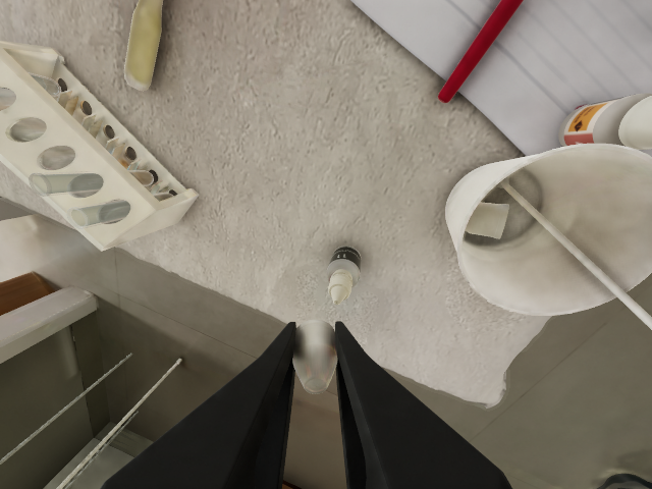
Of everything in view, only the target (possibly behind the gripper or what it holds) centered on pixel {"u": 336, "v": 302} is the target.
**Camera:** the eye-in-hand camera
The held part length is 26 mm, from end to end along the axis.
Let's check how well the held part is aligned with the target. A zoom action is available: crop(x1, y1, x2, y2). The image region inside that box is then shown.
crop(220, 250, 360, 390)
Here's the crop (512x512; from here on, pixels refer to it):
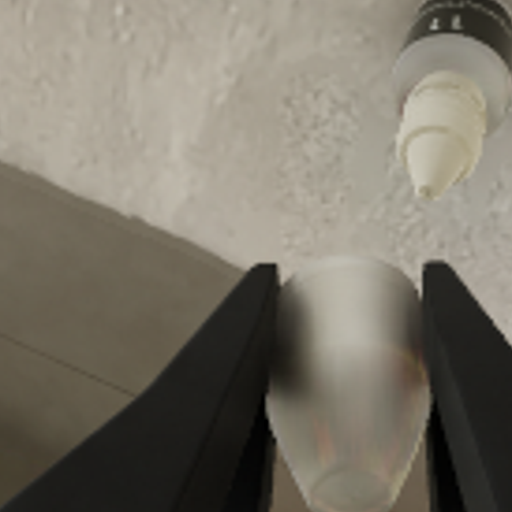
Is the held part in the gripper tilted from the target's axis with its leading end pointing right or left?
left
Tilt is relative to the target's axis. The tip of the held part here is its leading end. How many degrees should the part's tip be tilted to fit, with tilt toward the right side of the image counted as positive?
15°
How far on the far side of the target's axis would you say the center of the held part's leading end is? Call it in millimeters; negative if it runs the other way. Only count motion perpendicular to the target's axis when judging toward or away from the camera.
7
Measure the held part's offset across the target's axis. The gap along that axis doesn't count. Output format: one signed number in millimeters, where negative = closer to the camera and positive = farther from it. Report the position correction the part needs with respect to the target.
-7
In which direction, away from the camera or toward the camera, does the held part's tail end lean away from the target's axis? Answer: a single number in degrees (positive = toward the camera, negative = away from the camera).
4
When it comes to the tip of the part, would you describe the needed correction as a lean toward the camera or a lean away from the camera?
Toward
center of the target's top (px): [427, 192]
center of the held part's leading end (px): [347, 313]
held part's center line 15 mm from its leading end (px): [349, 410]
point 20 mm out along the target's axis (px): [401, 286]
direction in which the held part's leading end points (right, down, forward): [-0.06, -0.37, 0.93]
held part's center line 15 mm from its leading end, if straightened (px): [314, 409]
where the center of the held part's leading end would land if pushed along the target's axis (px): [381, 214]
